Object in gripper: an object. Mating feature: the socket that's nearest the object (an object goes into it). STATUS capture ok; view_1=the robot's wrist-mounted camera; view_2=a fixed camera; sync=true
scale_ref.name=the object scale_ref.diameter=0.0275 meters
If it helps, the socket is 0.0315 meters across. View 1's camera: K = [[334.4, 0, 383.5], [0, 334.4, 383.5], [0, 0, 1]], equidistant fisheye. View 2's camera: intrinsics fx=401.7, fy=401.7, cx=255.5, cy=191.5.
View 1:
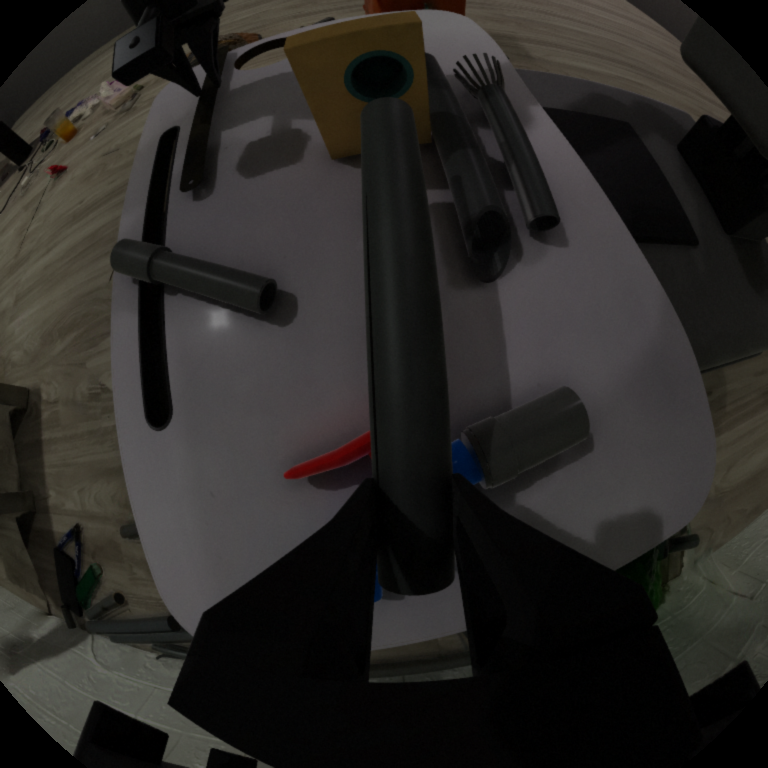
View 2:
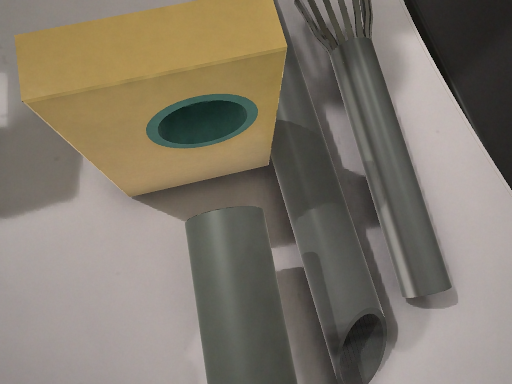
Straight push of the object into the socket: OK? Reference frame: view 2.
No. Swing the object's rear end 3° right, pivoting on its leading end. Shift the object 7.5 mm toward the camera. Then guide it straight in.
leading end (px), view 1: [387, 116]
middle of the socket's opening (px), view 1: [379, 77]
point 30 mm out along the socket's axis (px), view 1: [384, 103]
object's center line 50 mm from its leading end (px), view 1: [393, 181]
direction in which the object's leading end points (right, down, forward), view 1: [-0.05, -0.99, 0.13]
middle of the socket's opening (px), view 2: [203, 124]
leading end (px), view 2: [224, 217]
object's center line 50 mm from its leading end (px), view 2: [250, 370]
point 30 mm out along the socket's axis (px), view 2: [222, 205]
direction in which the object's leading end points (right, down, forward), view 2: [-0.18, -0.95, 0.26]
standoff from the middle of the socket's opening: 32.4 mm
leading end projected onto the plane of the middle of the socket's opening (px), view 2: [204, 133]
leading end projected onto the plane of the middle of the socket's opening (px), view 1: [380, 87]
